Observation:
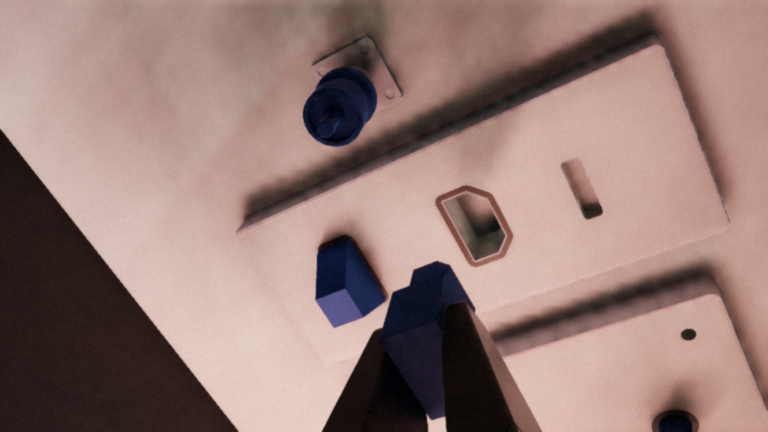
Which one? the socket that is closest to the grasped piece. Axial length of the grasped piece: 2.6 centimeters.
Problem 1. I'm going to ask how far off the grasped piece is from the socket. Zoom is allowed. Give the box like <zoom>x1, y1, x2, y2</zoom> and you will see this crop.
<zoom>340, 110, 650, 420</zoom>
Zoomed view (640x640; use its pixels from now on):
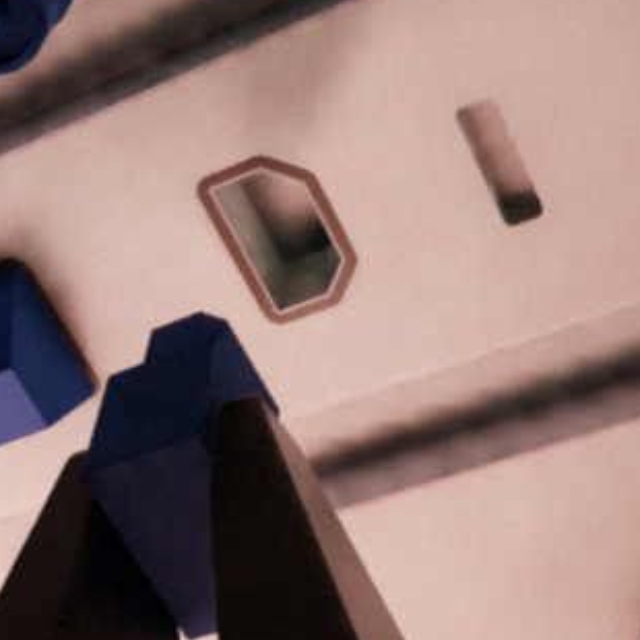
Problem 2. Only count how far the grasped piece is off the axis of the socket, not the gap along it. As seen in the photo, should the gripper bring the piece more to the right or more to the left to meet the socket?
It should bring it more to the right.
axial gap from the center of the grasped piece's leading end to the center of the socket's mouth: 27.5 mm
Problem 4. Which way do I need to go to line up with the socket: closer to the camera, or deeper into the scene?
Closer to the camera.
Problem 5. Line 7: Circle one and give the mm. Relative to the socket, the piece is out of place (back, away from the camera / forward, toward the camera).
Back, away from the camera, 2.9 mm
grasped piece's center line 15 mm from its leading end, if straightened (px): (206, 464)
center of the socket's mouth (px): (283, 237)
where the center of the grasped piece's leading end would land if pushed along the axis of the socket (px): (239, 252)
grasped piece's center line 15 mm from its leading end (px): (205, 466)
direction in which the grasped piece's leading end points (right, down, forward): [0.18, -0.48, 0.86]
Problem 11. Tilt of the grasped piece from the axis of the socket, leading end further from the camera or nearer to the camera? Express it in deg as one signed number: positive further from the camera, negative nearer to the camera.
-1
